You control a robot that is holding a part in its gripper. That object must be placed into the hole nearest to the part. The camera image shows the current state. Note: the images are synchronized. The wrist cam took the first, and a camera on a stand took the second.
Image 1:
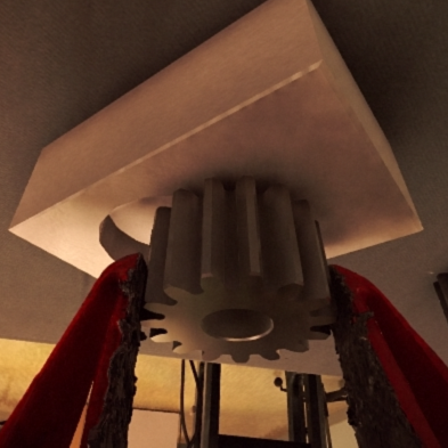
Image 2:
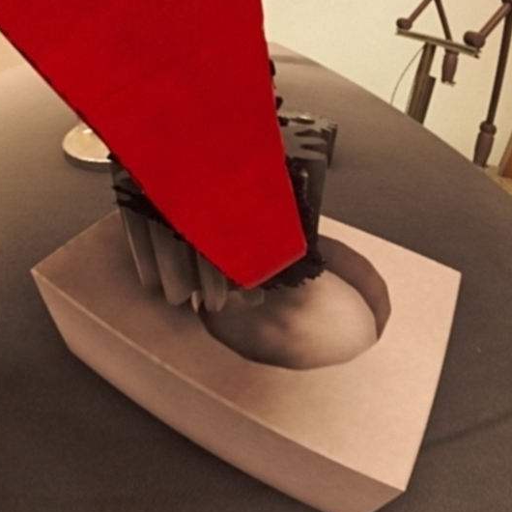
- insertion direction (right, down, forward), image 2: [-0.15, 0.70, 0.70]
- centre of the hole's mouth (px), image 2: [293, 284]
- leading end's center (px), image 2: [224, 244]
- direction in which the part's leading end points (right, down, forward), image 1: [0.04, -0.71, 0.71]
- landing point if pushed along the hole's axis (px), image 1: [233, 223]
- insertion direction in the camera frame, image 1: [0.04, -0.74, 0.67]
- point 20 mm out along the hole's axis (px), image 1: [170, 312]
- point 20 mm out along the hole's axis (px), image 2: [306, 204]
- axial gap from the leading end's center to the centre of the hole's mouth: 2 mm
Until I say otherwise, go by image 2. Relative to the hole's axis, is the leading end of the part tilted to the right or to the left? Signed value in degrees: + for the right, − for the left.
3.0
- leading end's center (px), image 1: [233, 231]
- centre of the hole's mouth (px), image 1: [176, 244]
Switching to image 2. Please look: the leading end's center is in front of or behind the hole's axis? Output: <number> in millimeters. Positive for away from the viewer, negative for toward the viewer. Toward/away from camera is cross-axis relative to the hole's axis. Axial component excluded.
10
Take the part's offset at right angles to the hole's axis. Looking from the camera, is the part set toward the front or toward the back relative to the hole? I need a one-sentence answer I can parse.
It is set toward the back.
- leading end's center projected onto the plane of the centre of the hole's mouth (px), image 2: [224, 252]
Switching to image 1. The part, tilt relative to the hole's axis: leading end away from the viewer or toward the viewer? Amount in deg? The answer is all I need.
3.2° away
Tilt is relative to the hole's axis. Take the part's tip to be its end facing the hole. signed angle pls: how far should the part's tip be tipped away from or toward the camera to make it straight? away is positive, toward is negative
-3.2°
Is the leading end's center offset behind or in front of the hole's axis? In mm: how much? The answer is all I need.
11 mm in front
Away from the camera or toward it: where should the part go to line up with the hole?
Away from it
